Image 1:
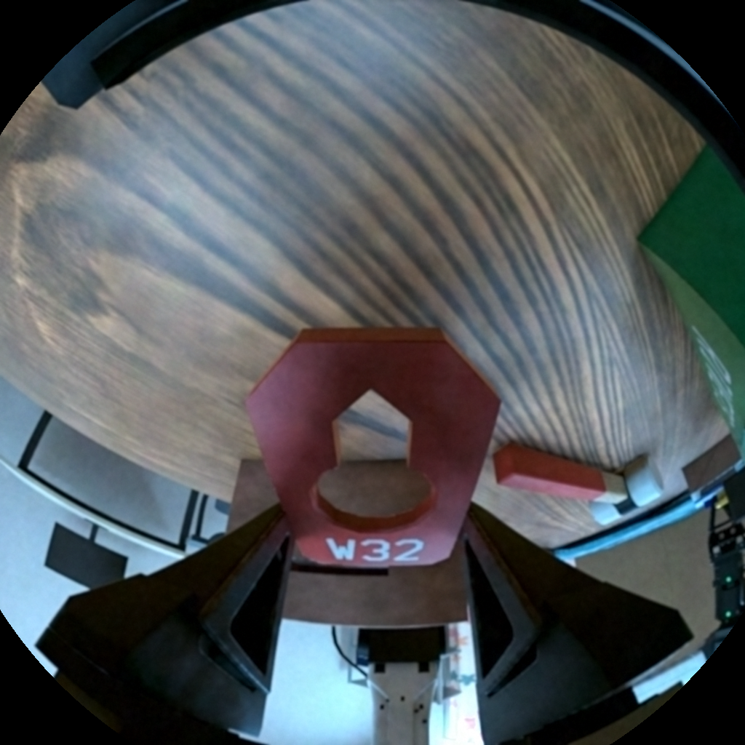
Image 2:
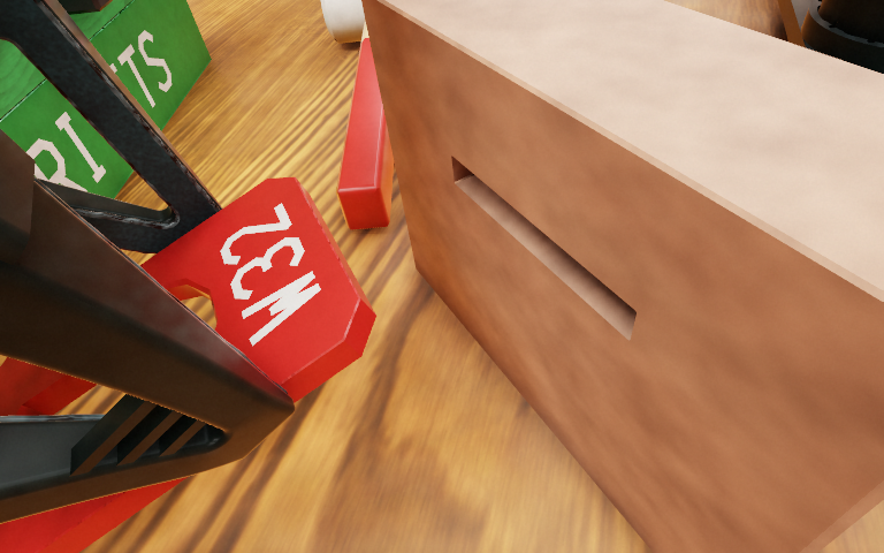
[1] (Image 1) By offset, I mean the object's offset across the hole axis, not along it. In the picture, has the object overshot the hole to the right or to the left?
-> It has overshot to the right.

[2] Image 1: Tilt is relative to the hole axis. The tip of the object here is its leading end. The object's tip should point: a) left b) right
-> b

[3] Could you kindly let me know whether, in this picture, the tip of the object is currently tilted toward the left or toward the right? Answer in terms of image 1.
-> The tip is tilted toward the left.

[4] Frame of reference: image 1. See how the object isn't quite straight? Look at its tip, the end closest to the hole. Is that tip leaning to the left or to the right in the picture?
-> Left

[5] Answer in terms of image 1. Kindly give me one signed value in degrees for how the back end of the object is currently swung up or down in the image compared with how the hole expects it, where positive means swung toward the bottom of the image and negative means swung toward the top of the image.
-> -17°

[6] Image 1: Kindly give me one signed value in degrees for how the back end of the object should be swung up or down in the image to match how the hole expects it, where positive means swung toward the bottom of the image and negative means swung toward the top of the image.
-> +17°

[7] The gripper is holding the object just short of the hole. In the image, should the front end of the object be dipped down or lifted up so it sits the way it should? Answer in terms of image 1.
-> up
